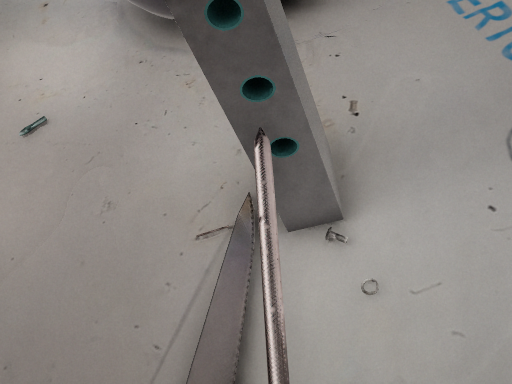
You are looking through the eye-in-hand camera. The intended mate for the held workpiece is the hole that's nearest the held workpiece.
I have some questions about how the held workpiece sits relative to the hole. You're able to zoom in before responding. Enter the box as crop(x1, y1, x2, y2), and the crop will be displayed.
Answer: crop(180, 30, 350, 200)
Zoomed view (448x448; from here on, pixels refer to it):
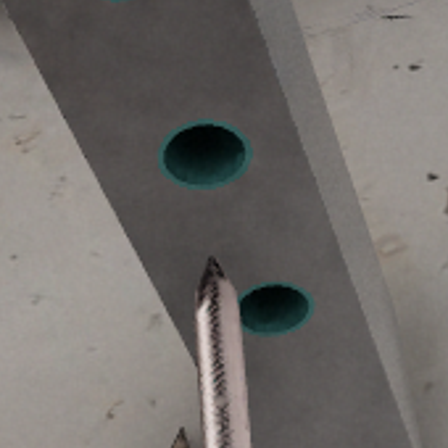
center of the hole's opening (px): [204, 156]
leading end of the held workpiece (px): [212, 258]
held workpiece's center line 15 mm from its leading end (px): [221, 389]
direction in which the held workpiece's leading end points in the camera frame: [-0.05, -0.90, 0.43]
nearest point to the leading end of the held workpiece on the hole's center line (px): [211, 243]
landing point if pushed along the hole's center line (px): [205, 171]
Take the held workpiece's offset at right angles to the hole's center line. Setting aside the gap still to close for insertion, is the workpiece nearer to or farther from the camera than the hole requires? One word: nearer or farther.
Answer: farther
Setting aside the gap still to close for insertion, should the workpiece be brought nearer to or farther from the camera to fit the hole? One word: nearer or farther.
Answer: nearer
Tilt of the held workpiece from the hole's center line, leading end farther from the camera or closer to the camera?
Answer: closer
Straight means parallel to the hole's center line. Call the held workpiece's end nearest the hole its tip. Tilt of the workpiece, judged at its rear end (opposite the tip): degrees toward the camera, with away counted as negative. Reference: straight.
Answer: -13°
